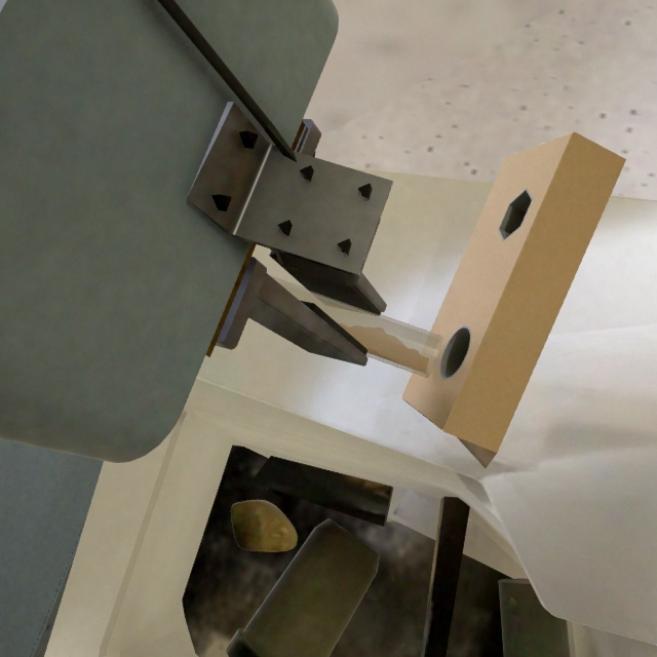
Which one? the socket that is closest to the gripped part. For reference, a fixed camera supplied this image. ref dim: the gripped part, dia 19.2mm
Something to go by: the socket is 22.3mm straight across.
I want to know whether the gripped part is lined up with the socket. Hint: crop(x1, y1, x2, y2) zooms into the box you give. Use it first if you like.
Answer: crop(320, 250, 540, 470)
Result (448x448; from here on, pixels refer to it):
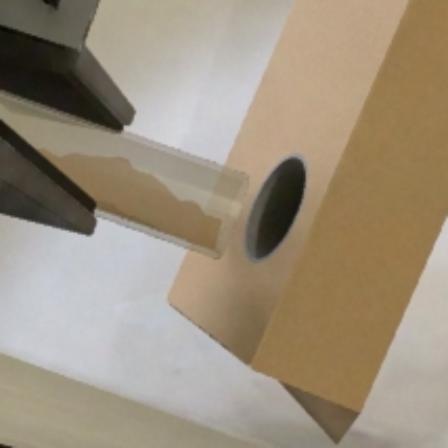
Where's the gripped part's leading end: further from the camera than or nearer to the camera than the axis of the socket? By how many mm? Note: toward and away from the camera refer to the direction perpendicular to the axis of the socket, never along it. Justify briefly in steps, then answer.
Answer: Leading end at x=233, y=217, socket at x=275, y=207
Gap along the axis ≈ 3.7 mm
Pushed straight in, it lands at x=248, y=223
Its miss has a component of 17.9 px further from the camera
Scale that way ≈ 1.88 px/mm
Offset = 17.9 / 1.88 = 9.5 mm
Answer: further, 9.5 mm
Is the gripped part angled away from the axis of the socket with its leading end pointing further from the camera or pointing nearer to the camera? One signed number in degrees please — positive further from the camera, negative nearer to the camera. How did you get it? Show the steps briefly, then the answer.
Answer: If it were straight, the gripped part would be seen about 69° from end-on
It's seen about 83° from end-on
Its rear end leans 83 - 69 = 14° further from the camera, so its leading end points nearer to the camera
Answer: -14
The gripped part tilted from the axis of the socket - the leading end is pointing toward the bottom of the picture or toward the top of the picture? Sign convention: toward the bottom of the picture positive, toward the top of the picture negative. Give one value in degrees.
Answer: -4
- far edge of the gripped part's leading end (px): x=228, y=213
